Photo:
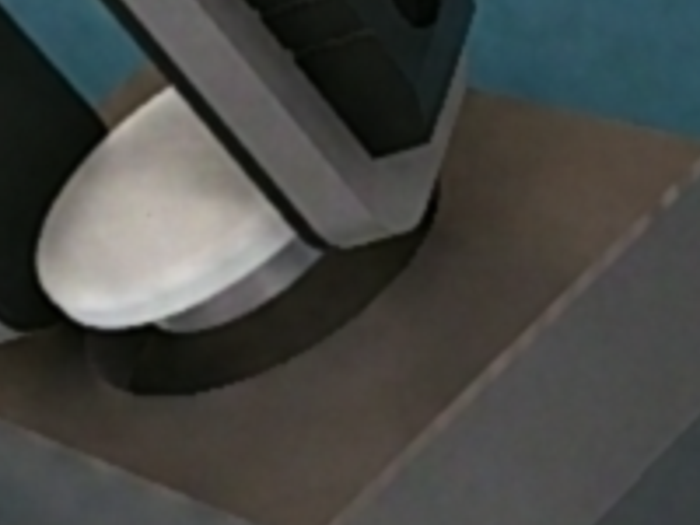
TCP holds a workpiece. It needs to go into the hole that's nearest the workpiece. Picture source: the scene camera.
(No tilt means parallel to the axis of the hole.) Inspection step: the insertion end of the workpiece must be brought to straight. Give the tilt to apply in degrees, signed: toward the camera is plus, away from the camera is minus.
-2°

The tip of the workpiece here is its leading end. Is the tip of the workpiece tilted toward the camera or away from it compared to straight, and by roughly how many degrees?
Toward the camera, 2°

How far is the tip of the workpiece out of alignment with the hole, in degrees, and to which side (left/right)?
5 degrees, right

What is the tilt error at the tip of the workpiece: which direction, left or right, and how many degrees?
Right, 5°
